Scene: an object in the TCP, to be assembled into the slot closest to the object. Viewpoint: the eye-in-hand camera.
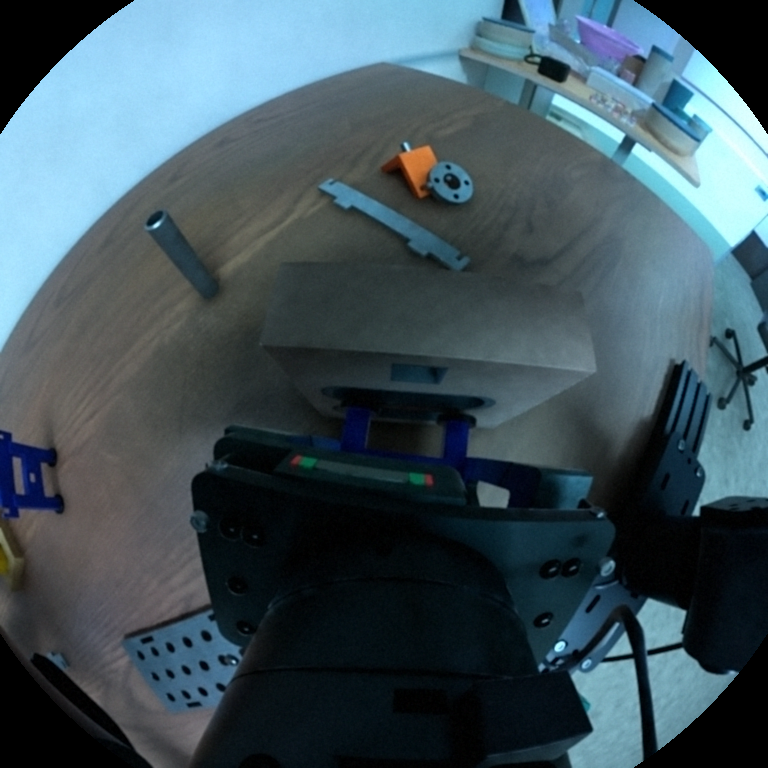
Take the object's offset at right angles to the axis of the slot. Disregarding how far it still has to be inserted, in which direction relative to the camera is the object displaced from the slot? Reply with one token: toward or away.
away

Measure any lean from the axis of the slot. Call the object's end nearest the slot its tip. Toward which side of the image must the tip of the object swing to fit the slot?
Left

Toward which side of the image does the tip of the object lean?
Right

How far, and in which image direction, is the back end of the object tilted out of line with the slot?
4° to the left
